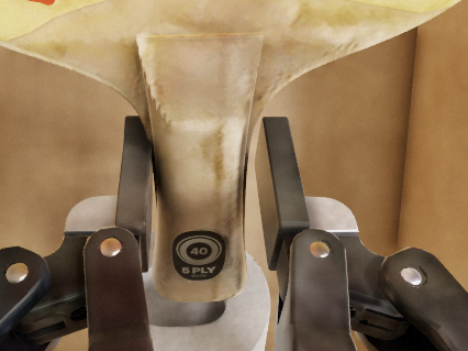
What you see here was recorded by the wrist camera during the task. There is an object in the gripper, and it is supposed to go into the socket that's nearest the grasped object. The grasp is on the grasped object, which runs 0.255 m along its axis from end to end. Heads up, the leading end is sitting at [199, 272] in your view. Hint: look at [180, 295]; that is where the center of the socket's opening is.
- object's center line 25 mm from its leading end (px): [201, 229]
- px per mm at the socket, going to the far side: 2.4
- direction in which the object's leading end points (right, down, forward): [-0.01, 0.73, 0.68]
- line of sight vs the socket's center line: 34°
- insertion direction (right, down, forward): [0.00, 0.78, 0.62]
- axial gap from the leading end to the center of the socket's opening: 14.5 mm
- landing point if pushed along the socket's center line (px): [199, 296]
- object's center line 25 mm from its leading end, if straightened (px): [200, 224]
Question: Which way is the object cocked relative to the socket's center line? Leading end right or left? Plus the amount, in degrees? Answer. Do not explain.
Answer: 1° left
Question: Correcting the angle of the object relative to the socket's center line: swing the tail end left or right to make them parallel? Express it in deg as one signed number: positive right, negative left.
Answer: -1
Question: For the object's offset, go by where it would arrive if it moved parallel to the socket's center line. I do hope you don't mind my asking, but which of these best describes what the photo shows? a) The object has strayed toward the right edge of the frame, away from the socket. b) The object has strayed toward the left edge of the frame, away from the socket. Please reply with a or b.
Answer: a
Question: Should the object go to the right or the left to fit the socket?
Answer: It should go to the left.
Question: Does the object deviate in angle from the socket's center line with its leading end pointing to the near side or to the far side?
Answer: far side
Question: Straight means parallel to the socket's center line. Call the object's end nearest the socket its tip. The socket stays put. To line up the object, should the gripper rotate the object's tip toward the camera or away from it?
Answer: Rotate the tip 5° toward the camera.
